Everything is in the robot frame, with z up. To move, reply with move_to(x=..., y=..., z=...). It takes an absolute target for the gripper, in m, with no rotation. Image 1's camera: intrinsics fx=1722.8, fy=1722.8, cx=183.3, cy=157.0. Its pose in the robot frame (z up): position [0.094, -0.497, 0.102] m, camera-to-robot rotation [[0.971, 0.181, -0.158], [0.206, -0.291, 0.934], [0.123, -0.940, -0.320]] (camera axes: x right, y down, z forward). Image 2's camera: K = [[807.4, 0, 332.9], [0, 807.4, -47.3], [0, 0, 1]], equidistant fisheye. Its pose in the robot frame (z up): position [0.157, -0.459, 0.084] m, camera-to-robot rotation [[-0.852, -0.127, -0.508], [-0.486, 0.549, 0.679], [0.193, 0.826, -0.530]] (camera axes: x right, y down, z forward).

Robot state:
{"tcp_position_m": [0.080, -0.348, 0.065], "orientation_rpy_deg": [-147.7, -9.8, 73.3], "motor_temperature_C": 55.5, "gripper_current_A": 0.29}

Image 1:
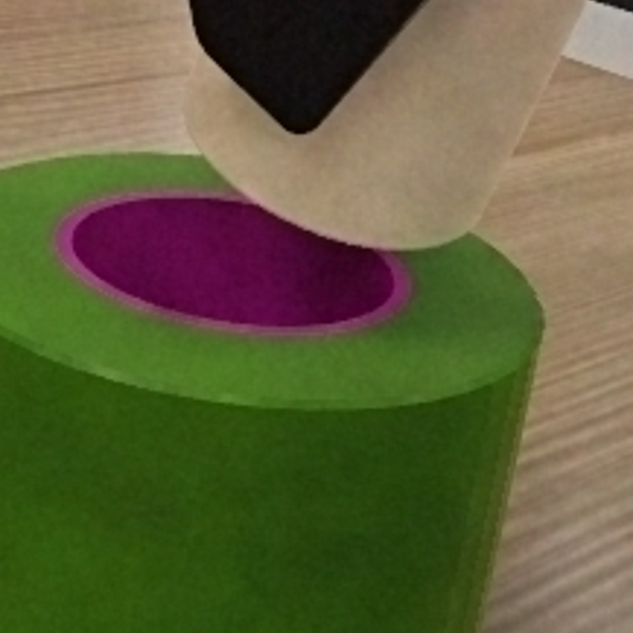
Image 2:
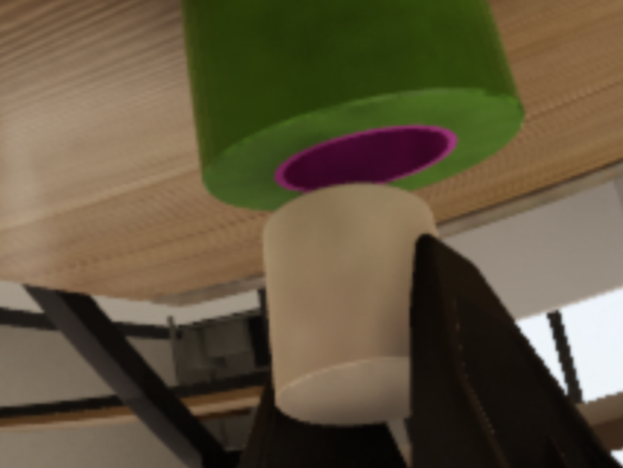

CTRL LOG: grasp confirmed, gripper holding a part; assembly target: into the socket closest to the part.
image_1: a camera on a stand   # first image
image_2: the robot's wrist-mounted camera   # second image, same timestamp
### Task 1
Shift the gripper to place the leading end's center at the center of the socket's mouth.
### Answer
move_to(x=0.072, y=-0.346, z=0.052)
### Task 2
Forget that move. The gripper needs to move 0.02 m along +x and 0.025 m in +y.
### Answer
move_to(x=0.100, y=-0.323, z=0.065)
